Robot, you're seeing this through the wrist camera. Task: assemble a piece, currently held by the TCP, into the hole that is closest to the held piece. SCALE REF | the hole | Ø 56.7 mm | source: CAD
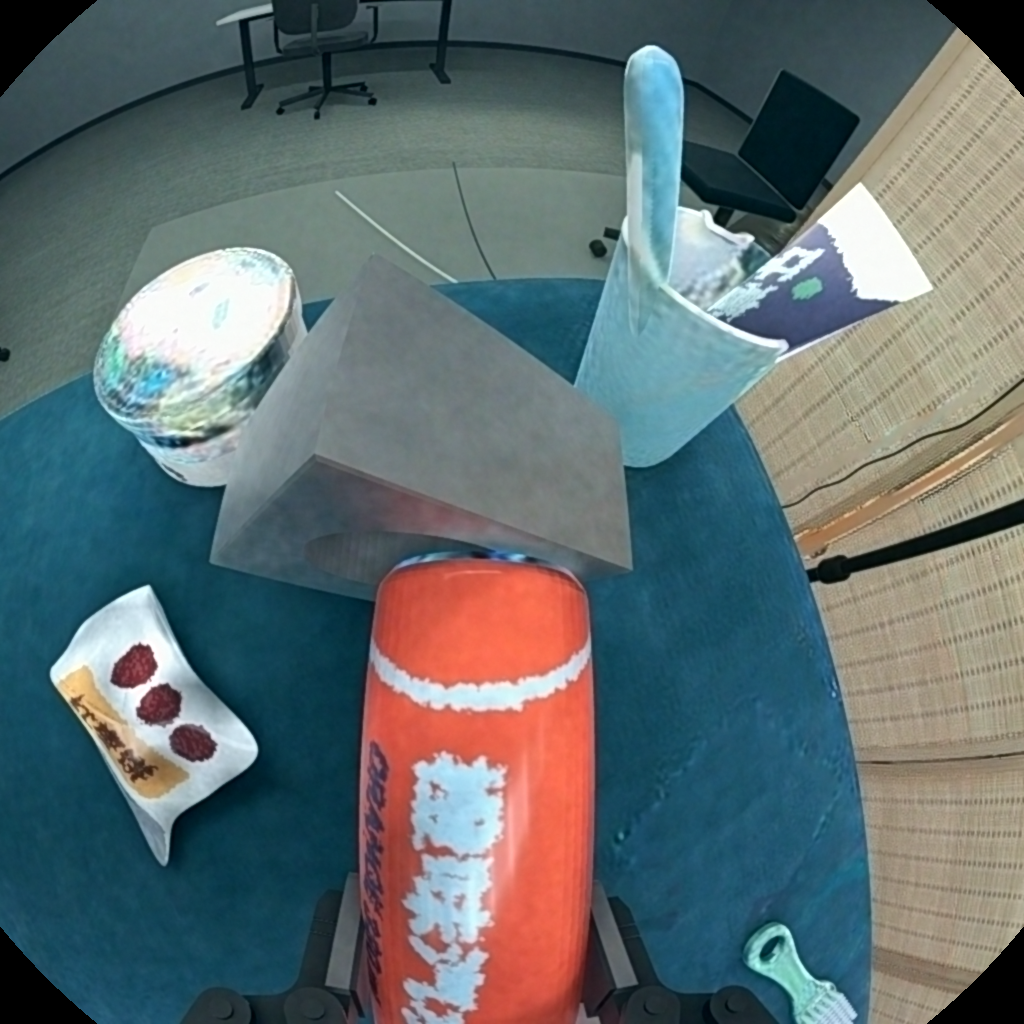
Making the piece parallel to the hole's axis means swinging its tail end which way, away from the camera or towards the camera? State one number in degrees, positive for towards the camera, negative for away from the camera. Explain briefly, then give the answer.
Leading end at (483, 581)
50 mm back along its center line: (477, 772)
If it were straight, that would be at (479, 771)
The difference has a component of 1.6 px towards the camera
At about 0.8 px/mm, that's 1.6 / 0.8 = 2.0 mm
Its tail end leans asin(2.0 / 50) = 2° that way, so its leading end points away from the camera
Answer: -2
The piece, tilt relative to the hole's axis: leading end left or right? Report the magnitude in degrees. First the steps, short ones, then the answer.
Leading end at (483, 581)
50 mm back along its center line: (477, 772)
If it were straight, that would be at (479, 771)
The difference has a component of 2.2 px left
At about 4.04 px/mm, that's 2.2 / 4.04 = 0.5 mm
Its tail end leans asin(0.5 / 50) = 1° that way, so its leading end points right
Answer: Right, 1°
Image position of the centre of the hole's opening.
(408, 567)
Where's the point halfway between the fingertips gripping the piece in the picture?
(474, 908)
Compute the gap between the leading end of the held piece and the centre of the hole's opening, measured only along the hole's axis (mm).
2.4 mm
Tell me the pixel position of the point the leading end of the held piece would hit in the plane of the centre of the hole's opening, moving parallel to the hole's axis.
(483, 572)
